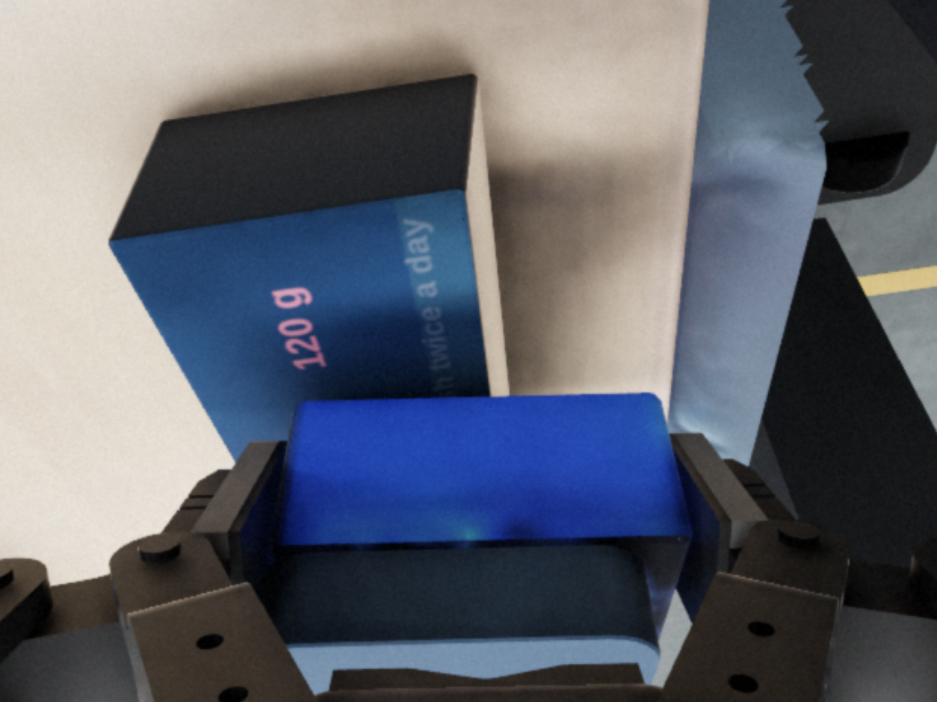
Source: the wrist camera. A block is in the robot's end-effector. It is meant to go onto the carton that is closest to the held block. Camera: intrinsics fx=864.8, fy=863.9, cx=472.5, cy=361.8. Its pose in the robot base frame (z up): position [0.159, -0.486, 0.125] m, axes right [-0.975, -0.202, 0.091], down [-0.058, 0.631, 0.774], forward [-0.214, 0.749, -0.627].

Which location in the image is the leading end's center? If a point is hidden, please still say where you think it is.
(474, 500)

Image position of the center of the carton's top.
(382, 496)

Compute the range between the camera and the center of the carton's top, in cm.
19.0 cm

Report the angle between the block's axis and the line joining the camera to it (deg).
55 degrees

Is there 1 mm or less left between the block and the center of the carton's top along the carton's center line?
no

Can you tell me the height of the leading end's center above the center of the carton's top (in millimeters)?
10.4 mm

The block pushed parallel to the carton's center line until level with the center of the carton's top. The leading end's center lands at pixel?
(470, 456)

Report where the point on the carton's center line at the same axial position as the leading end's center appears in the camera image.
(383, 540)

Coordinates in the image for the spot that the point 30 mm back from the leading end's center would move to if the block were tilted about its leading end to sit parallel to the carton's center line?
(490, 648)

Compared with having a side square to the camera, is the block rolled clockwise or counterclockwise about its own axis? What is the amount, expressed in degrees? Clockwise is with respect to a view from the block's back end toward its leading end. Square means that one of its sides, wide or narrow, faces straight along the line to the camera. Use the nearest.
0 degrees

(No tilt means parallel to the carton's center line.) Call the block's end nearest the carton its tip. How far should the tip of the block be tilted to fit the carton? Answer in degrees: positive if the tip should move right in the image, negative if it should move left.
-4°

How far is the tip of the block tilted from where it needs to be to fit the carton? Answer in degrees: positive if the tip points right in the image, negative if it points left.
+4°

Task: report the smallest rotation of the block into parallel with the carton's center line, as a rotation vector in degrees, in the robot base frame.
[-5, -5, 0]

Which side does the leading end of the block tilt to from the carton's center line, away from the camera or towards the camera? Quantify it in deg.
away, 5 degrees

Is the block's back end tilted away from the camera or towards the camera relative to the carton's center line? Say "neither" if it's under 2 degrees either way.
towards

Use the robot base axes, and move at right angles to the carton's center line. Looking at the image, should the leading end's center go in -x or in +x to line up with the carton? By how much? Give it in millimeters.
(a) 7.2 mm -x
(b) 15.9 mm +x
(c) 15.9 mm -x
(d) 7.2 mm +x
b

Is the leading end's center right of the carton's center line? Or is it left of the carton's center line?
right

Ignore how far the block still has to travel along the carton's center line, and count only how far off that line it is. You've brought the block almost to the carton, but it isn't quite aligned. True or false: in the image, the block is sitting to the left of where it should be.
False

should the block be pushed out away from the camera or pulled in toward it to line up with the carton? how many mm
pushed out away from the camera, 13.5 mm

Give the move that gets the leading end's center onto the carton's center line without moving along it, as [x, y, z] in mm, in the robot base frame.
[15.9, 16.9, 0.0]

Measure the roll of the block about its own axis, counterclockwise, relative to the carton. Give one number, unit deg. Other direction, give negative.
-5

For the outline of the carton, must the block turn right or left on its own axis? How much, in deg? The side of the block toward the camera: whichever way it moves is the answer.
left, 5 degrees

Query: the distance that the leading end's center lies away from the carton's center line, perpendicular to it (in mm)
23.3 mm
